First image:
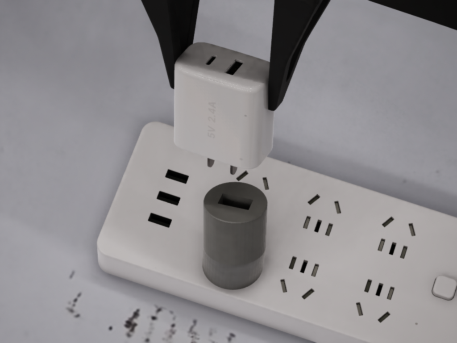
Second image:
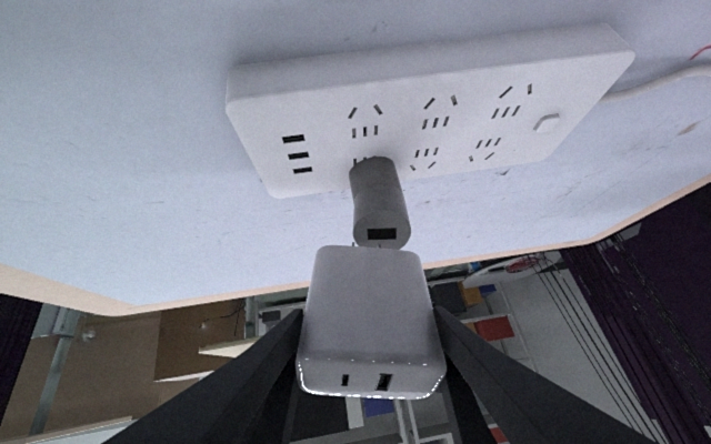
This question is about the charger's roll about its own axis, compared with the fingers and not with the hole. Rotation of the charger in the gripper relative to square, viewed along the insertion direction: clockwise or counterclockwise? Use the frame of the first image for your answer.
Clockwise

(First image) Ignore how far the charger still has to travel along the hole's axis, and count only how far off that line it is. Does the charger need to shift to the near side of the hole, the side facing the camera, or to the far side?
near

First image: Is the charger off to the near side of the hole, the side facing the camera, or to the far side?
far

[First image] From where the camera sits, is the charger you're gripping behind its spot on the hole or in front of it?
Behind

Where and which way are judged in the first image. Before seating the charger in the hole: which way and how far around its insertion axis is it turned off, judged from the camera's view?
clockwise 9°

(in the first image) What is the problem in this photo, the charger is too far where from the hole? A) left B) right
A

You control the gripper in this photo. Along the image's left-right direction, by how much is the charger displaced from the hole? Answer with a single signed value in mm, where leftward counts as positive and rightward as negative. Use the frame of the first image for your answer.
+7.0 mm
